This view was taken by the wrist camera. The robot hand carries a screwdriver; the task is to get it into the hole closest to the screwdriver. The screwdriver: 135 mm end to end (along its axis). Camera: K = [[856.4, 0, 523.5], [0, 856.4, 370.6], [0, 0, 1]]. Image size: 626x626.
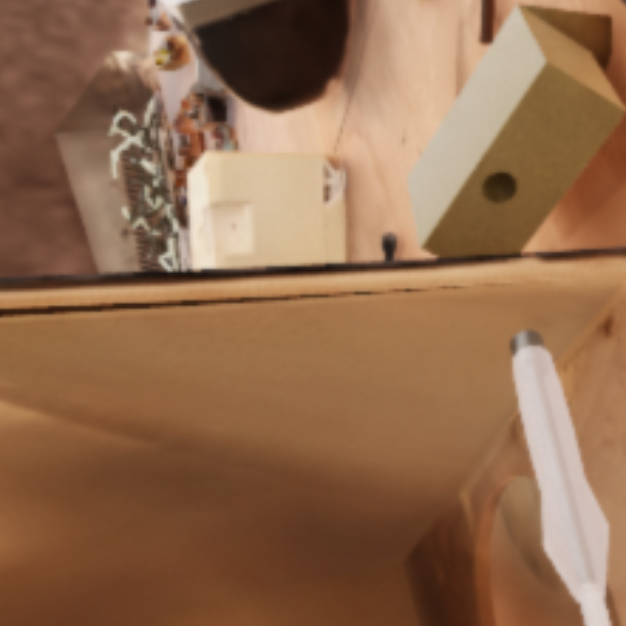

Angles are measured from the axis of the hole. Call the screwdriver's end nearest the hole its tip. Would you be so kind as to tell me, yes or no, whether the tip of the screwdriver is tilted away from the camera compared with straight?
Yes
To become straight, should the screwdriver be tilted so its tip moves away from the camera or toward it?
It should be tilted so its tip moves toward the camera.
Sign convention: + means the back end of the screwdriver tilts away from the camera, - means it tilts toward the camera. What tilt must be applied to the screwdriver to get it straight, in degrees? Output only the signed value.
+2
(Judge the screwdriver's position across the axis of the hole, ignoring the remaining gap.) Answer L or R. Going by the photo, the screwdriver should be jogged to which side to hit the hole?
R
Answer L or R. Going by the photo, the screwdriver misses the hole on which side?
L
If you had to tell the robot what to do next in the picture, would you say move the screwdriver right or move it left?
I'd say move it right.
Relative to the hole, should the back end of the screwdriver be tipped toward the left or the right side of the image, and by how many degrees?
Toward the right side, 2 degrees
